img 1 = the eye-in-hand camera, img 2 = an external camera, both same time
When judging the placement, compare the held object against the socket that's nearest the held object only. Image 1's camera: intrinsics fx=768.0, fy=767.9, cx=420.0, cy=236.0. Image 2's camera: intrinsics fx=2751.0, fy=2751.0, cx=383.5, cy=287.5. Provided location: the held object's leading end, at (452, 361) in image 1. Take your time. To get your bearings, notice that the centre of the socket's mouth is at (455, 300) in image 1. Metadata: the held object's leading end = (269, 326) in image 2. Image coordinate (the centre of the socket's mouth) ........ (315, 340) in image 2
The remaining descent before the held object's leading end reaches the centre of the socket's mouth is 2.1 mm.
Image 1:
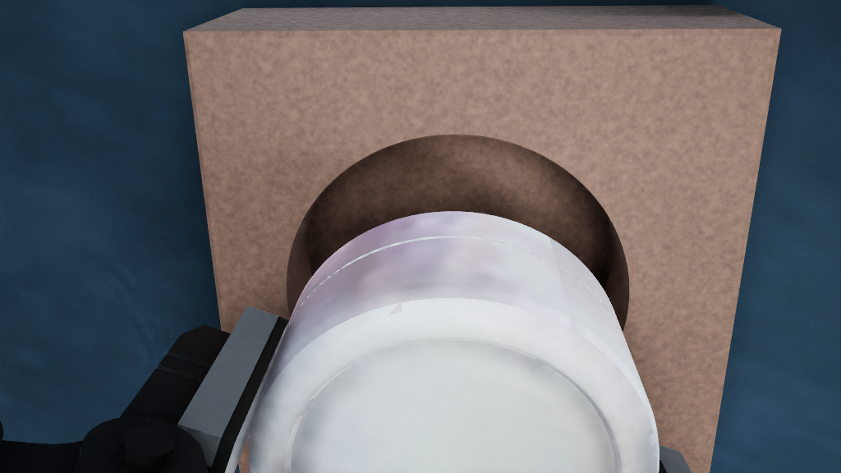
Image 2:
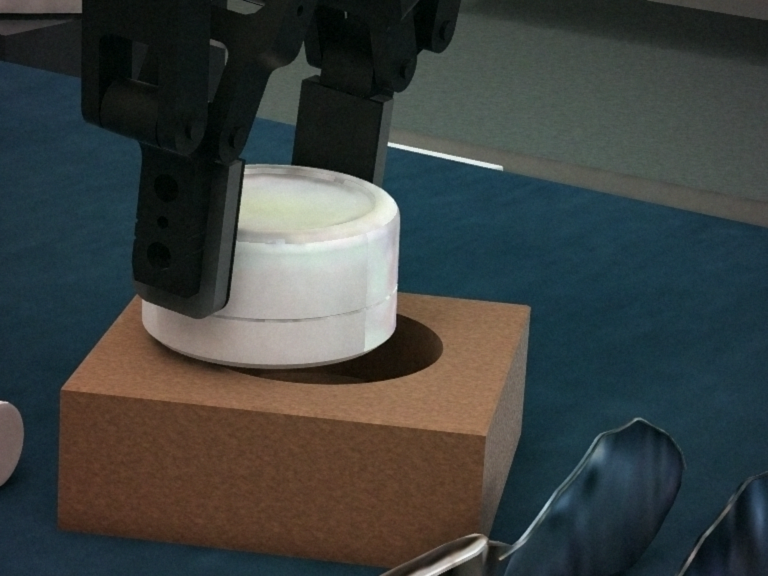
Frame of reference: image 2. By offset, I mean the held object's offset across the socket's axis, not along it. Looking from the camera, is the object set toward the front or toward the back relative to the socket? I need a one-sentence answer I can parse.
It is set toward the back.
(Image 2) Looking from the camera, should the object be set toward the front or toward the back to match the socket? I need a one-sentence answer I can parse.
It should be set toward the front.
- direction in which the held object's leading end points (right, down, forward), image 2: [-0.04, 0.94, 0.33]
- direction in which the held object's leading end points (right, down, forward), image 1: [0.05, -0.40, 0.92]
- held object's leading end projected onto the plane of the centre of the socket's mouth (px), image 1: (453, 355)
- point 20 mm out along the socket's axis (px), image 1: (451, 361)
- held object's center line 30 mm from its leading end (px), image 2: (272, 204)
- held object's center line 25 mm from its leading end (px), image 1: (451, 453)
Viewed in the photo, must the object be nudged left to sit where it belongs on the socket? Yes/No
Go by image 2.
No
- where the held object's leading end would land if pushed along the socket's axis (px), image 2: (268, 334)
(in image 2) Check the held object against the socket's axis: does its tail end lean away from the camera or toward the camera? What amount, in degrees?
toward, 1°
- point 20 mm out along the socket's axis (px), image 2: (319, 259)
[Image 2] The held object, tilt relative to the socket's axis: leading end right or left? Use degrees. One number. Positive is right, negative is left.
+1
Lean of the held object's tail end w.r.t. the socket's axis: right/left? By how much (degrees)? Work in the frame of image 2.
left, 1°
